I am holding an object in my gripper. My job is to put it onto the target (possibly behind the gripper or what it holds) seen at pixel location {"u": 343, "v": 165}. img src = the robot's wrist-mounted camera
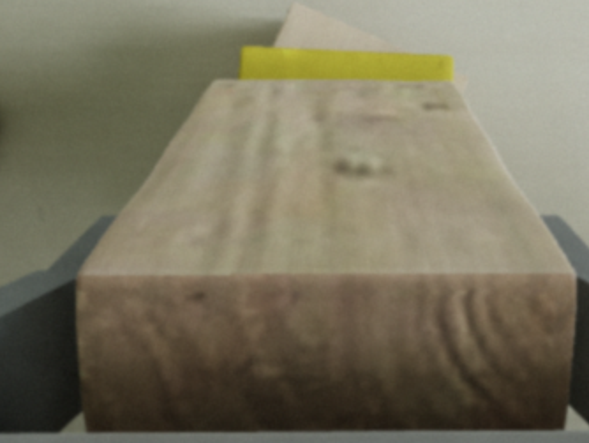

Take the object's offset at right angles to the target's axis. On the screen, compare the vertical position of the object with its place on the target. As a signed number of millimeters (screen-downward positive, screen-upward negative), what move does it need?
-0.9 mm
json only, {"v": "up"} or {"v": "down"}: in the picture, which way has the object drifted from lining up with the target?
{"v": "down"}
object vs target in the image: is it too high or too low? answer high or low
low
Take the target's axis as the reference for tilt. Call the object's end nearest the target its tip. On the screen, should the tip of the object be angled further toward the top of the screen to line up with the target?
No
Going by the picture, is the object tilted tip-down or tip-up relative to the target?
tip-up
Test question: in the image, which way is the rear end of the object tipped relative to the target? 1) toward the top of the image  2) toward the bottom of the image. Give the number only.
2
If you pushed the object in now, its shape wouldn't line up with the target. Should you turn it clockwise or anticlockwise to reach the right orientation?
Turn it clockwise.
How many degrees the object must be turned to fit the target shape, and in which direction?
2.3° clockwise
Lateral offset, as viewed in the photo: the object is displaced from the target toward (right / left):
Left
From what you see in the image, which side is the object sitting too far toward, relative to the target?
The left
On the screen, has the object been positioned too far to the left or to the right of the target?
It has been positioned too far to the left.
